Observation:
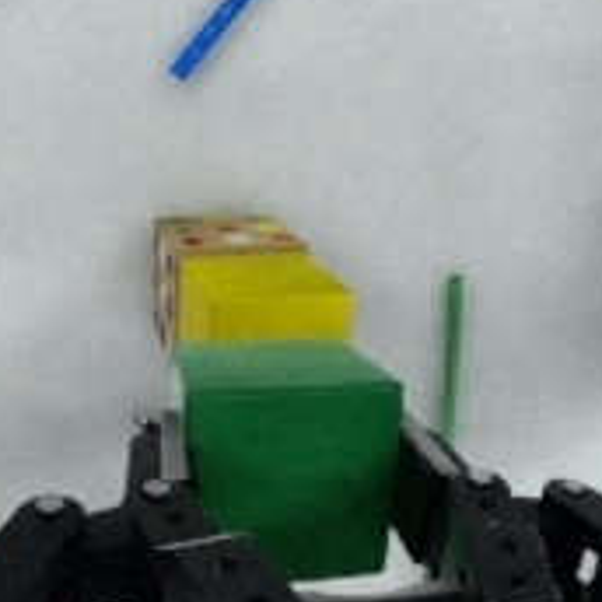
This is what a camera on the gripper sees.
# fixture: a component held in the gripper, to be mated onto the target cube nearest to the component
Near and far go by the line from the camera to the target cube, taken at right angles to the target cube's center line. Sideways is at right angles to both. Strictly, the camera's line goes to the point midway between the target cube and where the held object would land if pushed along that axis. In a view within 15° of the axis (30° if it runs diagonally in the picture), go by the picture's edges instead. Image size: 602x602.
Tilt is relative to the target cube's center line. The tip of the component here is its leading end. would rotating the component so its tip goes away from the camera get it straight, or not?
no
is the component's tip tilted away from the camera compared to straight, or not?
yes
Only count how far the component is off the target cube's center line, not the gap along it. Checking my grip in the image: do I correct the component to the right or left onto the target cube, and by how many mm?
Right, 15.4 mm
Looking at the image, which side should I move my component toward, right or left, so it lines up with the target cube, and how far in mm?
Right, 15.4 mm
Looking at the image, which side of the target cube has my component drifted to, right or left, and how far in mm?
Left, 15.4 mm
